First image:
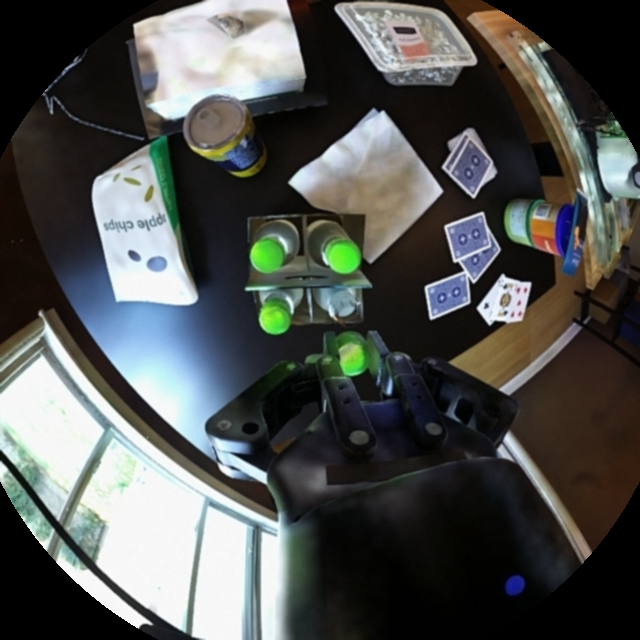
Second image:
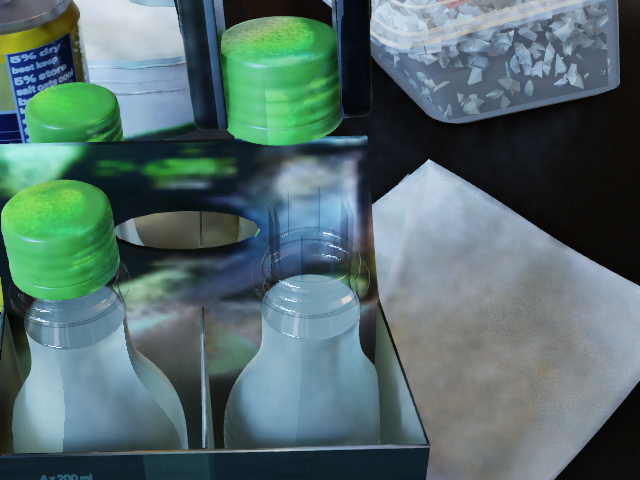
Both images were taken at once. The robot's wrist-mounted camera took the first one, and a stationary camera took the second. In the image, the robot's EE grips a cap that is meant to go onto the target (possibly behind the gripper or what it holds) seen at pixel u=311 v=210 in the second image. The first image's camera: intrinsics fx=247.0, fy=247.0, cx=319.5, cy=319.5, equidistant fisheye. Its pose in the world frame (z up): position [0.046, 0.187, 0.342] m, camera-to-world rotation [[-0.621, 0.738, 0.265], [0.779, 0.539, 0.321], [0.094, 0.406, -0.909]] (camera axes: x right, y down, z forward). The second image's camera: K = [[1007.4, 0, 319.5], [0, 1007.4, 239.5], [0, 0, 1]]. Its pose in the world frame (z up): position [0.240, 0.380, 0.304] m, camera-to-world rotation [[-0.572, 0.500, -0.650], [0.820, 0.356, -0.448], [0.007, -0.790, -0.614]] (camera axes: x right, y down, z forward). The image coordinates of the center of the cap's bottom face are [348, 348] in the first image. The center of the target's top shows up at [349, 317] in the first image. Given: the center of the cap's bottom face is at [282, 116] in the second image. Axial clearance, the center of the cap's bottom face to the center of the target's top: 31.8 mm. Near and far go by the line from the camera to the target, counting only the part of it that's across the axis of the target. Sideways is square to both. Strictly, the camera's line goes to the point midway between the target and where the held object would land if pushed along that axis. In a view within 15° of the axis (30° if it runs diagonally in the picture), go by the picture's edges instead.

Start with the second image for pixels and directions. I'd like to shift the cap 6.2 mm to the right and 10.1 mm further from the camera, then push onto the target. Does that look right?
No. Tilt the cap's back end 4 degrees nearer to the camera, pivoting on its leading end. Then make that move, and slide it straight on.
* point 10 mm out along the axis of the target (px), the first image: [352, 322]
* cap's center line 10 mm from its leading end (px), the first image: [351, 354]
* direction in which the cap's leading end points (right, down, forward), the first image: [-0.07, -0.34, 0.94]
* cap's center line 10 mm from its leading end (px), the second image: [280, 72]
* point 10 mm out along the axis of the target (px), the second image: [311, 175]
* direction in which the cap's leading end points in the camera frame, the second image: [0.02, 0.83, 0.56]
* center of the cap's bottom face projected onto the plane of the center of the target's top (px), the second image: [284, 236]
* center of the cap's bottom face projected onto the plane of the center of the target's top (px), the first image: [341, 328]
